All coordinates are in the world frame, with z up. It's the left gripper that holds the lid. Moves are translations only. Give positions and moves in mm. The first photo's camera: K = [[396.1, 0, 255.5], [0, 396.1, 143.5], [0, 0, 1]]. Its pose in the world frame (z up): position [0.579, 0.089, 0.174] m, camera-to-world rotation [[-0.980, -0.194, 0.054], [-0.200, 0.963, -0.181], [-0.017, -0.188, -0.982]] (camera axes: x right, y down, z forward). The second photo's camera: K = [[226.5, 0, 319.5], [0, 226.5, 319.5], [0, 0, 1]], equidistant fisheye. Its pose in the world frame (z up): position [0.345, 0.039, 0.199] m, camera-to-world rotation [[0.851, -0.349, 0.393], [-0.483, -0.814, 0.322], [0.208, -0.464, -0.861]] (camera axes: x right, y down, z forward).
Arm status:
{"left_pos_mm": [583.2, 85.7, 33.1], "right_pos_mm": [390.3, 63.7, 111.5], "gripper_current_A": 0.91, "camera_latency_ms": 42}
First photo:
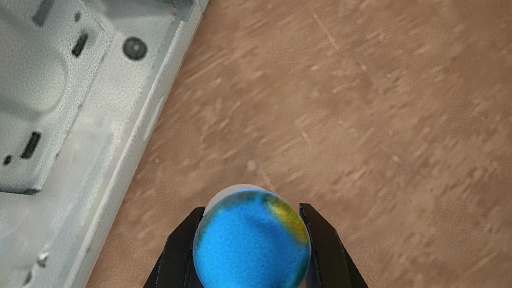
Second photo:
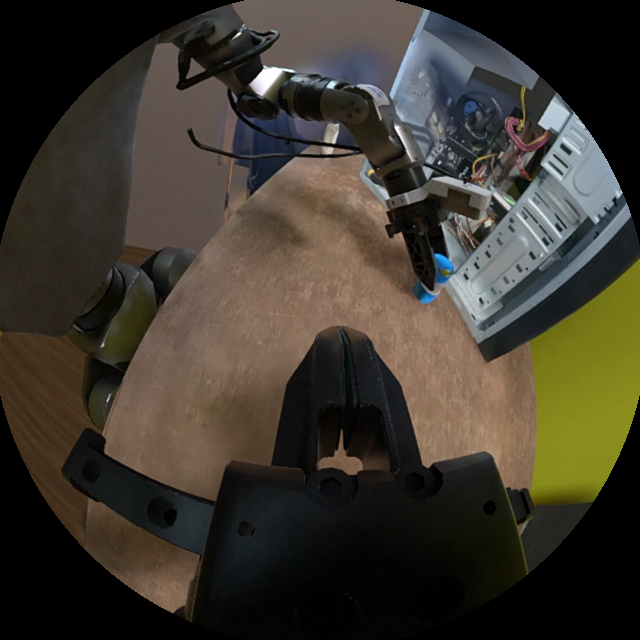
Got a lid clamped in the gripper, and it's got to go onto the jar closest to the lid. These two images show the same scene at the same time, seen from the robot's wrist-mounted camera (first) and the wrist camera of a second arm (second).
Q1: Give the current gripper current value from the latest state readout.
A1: 0.91 A
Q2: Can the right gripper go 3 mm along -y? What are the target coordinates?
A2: [390.3, 60.7, 111.5]
